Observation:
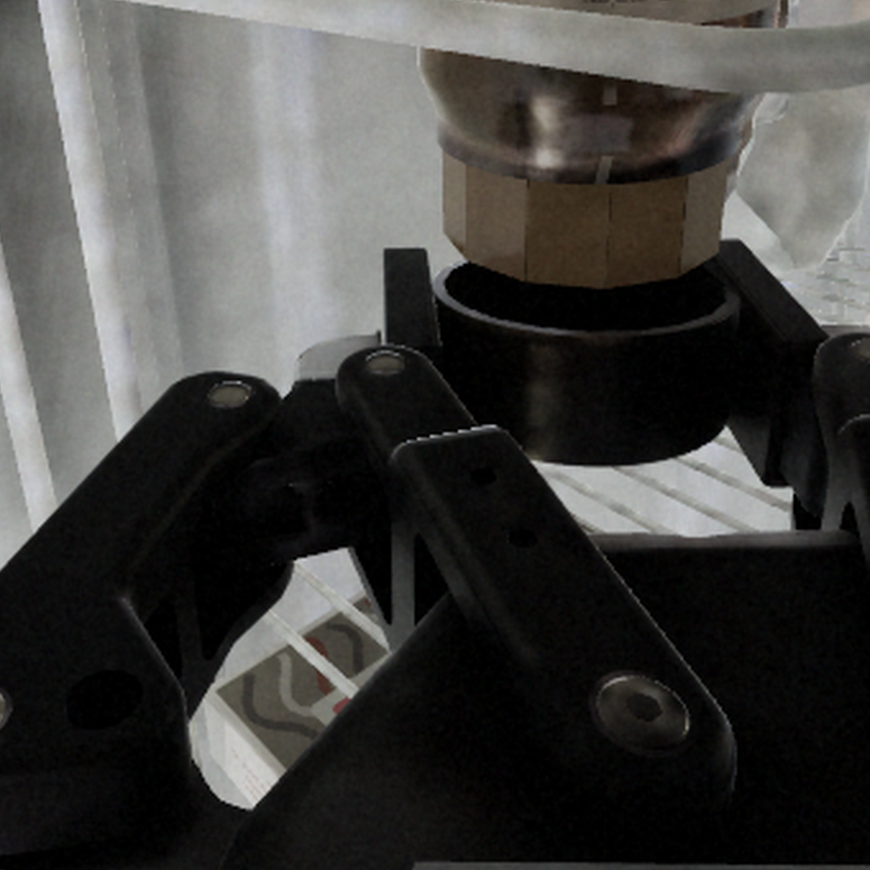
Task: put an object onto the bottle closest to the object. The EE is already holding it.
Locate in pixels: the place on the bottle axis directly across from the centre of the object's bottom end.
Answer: (576, 284)

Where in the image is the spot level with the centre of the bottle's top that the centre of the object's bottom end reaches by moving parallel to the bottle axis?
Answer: (583, 229)

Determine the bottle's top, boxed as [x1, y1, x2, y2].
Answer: [446, 182, 719, 287]

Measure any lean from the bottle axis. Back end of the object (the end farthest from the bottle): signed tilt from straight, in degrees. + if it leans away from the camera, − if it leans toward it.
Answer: -9°

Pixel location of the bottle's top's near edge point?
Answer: (576, 288)

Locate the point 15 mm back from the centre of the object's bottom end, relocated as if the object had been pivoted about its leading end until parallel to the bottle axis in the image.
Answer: (576, 372)

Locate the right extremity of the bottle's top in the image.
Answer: (722, 234)

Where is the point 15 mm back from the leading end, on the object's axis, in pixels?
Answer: (576, 379)

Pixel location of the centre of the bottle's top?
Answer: (579, 229)

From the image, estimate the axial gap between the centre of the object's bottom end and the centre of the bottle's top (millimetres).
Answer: 9 mm

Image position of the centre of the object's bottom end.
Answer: (580, 284)

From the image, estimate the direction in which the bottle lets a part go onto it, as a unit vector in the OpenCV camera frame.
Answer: [-0.06, -0.91, -0.41]

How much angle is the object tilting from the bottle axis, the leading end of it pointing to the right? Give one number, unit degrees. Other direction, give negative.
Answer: 0
